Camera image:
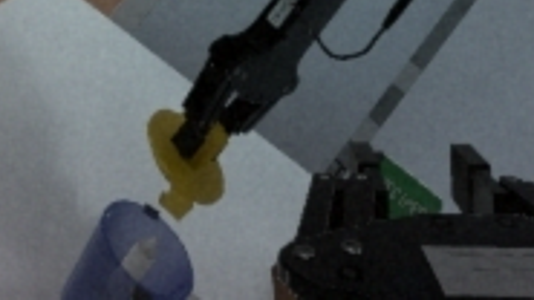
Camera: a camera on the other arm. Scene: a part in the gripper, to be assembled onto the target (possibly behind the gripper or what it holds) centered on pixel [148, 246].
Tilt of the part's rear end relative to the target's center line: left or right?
Right
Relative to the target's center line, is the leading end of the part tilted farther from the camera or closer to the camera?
Farther
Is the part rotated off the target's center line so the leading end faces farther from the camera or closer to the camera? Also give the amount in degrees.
Farther, 5 degrees
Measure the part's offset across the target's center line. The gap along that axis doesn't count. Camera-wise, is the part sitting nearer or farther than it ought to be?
farther
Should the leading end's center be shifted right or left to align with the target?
Right
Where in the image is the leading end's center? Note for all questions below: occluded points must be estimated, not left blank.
[175, 164]
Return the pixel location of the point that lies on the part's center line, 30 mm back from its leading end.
[208, 134]
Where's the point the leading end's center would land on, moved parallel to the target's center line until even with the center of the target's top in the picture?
[148, 200]
